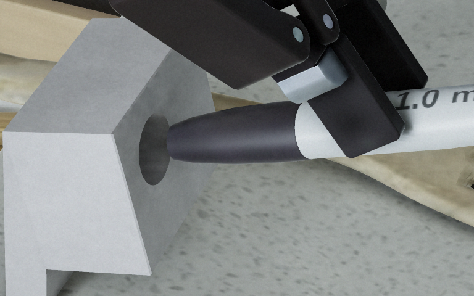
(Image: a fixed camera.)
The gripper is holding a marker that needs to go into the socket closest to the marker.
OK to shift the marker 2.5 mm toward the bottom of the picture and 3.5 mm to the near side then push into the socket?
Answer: No. That move goes the wrong way. Tilt the marker's tail end 6.1° toward the bottom of the picture and 6.1° to the far side, pivoting on its leading end. Move the marker 2.5 mm toward the bottom of the picture and 3.5 mm to the far side. Then guide it straight in.
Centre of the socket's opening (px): (155, 148)
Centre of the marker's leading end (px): (175, 142)
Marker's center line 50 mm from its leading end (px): (305, 129)
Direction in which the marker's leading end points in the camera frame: [-0.87, 0.08, 0.48]
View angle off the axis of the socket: 64.6°
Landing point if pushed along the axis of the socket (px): (151, 141)
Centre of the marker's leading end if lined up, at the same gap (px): (179, 149)
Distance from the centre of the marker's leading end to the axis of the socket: 4.3 mm
